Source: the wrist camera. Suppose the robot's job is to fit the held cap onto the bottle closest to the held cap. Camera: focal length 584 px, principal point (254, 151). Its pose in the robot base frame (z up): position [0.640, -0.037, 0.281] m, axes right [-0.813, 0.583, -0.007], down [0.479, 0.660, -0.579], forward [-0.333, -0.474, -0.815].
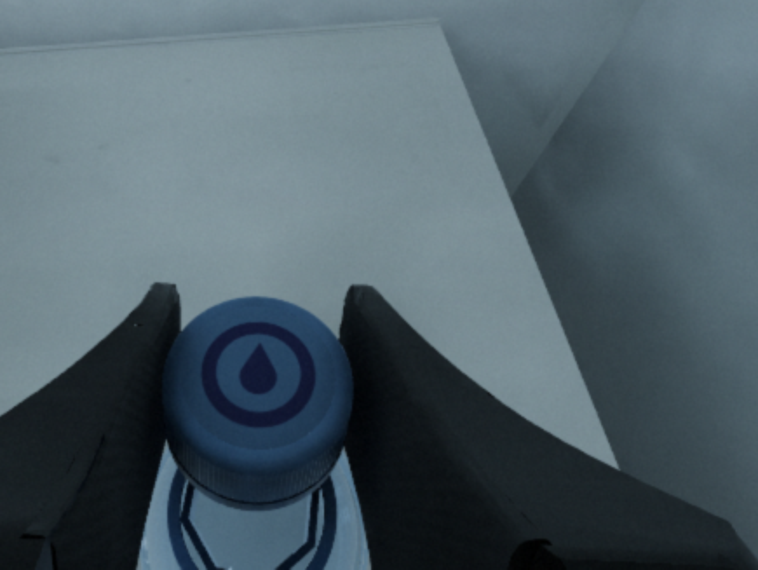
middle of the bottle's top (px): (251, 500)
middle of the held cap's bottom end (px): (255, 412)
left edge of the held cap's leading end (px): (165, 410)
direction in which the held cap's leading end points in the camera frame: [-0.03, 0.78, 0.63]
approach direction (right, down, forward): [0.01, 0.58, 0.82]

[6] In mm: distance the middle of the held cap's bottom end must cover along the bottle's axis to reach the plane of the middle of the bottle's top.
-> Hard to tell when looking along the axis: probably 10 to 23 mm. A look from the side would help.
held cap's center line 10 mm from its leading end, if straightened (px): (255, 398)
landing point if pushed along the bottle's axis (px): (255, 425)
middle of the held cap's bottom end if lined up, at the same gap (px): (250, 493)

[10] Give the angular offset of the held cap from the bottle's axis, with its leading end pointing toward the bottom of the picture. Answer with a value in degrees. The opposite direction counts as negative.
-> 15

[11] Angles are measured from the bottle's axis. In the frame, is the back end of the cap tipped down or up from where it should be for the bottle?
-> up

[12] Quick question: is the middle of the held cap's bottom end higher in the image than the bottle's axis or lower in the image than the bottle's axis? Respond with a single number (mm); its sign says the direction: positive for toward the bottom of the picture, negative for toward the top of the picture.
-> -12.2

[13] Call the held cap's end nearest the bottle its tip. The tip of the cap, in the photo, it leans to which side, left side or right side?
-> left

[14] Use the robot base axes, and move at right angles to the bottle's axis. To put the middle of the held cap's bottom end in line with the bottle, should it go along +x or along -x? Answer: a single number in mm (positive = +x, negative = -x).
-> 7.8

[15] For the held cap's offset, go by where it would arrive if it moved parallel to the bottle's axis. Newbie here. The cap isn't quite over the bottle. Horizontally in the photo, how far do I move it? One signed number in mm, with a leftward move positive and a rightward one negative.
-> +0.9 mm

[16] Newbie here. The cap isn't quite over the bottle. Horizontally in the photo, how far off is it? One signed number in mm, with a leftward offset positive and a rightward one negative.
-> -0.9 mm

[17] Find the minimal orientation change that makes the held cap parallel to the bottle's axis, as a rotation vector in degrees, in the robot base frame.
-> [-11, 11, 0]

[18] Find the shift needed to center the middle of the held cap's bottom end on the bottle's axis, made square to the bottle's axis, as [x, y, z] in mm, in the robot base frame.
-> [7.8, 9.4, 0.0]

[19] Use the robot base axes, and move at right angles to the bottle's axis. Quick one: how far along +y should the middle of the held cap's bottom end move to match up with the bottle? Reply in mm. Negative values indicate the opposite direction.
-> 9.4

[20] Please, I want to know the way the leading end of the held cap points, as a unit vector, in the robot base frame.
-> [0.19, 0.19, -0.96]
